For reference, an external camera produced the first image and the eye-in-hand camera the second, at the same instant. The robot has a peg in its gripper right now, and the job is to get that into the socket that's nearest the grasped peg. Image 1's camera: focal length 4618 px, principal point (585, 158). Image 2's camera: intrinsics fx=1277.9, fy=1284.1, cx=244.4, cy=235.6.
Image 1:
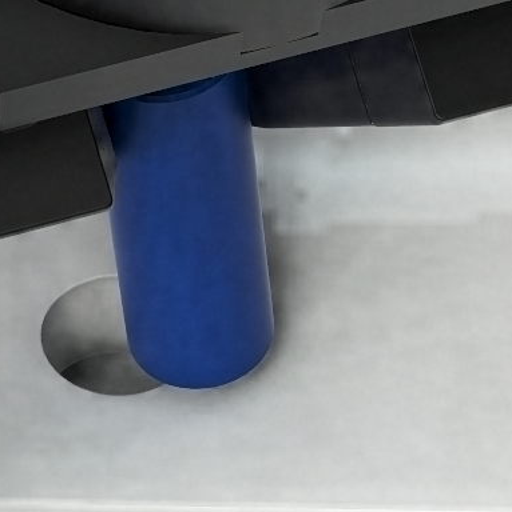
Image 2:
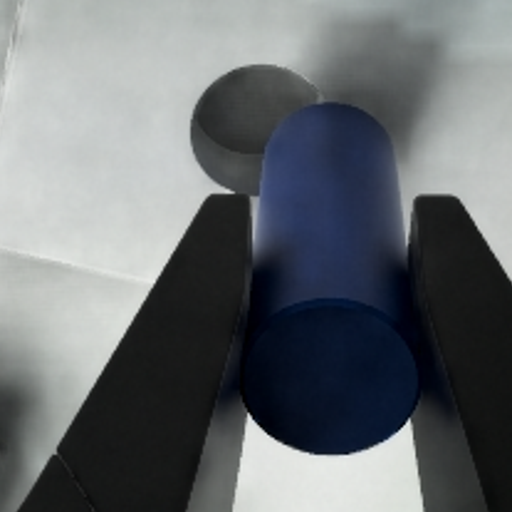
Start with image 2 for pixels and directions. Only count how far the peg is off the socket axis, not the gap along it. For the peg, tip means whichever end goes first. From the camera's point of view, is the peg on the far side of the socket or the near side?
The far side

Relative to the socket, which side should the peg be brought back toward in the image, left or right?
Left

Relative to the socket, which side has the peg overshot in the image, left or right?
Right

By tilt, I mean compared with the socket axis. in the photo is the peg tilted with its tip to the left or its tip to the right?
right

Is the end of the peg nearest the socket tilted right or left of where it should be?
right

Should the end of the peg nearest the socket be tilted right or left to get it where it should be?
left
